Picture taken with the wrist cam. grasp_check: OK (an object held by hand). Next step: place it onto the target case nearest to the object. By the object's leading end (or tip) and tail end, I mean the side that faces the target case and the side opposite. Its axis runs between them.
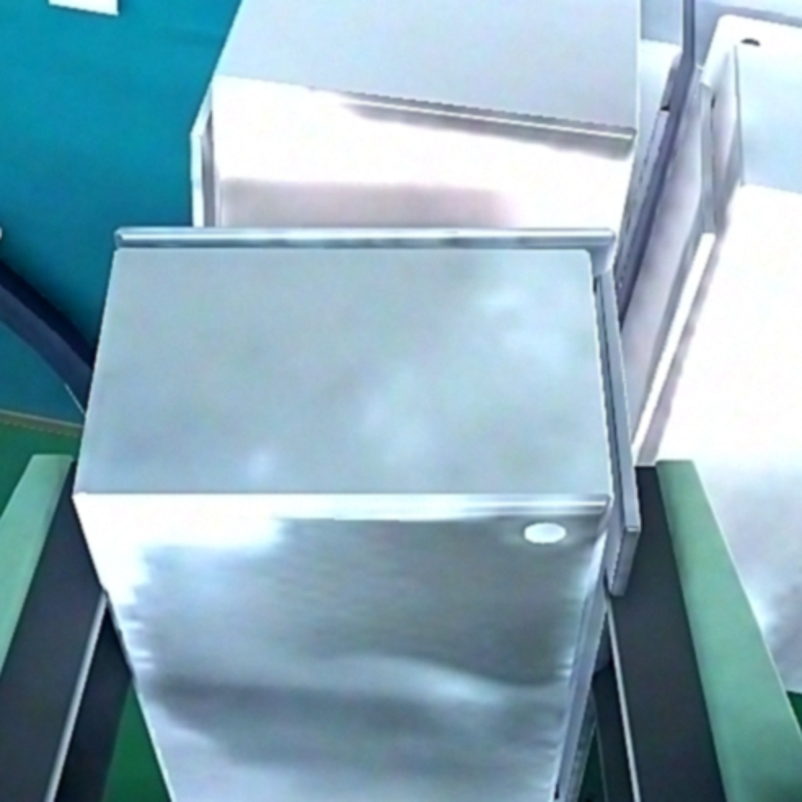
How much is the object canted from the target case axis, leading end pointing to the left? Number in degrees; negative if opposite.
9.1
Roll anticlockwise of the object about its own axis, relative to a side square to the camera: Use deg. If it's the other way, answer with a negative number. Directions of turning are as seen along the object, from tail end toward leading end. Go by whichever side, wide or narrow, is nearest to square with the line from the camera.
1.6
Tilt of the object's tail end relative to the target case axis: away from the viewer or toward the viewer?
away
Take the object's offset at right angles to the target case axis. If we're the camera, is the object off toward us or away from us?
away from us
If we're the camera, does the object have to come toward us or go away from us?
toward us
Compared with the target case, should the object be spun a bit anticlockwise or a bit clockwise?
clockwise
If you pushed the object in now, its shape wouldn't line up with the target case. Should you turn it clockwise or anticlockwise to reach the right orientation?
Turn it clockwise.
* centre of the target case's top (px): (385, 391)
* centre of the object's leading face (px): (373, 474)
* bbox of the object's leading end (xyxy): [113, 226, 617, 643]
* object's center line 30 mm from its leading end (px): (368, 706)
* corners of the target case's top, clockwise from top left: (180, 80), (633, 141), (541, 628), (204, 574)
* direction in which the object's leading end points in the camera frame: [0.00, -0.72, 0.70]
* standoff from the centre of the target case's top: 12.0 mm
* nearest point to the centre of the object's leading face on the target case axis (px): (371, 462)
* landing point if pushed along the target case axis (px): (387, 403)
